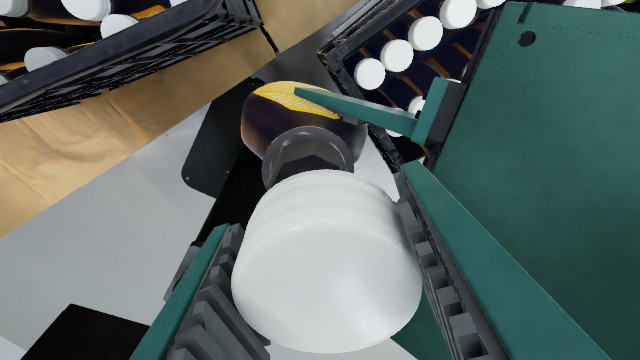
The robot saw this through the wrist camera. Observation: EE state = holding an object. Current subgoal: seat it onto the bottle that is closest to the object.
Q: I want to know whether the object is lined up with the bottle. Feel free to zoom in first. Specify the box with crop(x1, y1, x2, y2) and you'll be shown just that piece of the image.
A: crop(180, 90, 440, 350)
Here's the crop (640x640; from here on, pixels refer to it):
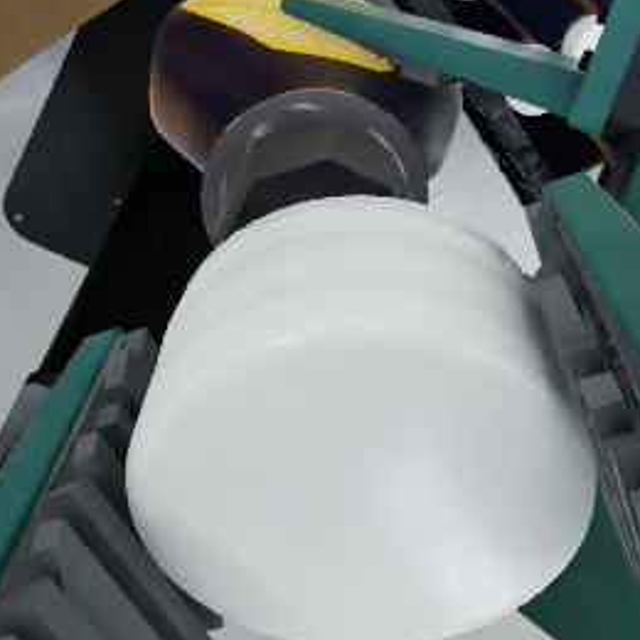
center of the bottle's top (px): (319, 250)
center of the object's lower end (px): (359, 358)
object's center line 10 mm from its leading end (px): (359, 432)
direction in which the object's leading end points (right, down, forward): [0.02, -0.48, 0.88]
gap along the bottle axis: 34.8 mm
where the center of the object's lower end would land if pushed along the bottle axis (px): (335, 213)
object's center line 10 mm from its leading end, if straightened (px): (370, 427)
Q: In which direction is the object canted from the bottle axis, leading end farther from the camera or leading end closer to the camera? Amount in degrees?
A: 2.5 deg closer
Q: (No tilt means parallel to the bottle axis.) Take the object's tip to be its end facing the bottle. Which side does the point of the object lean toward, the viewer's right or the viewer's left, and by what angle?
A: The viewer's right, 5.9°
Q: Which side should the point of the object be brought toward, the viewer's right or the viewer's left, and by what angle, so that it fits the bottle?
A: The viewer's left, 5.9°
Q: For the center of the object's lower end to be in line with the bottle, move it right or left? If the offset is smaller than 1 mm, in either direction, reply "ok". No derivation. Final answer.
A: left
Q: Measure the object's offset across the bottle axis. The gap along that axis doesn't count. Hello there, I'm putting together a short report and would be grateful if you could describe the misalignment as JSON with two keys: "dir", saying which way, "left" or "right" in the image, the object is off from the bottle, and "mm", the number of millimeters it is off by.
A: {"dir": "right", "mm": 3.1}
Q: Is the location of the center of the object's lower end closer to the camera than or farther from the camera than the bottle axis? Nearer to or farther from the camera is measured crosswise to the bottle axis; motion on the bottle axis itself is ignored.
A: closer
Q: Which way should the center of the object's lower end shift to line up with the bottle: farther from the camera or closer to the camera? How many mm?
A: 5.7 mm farther
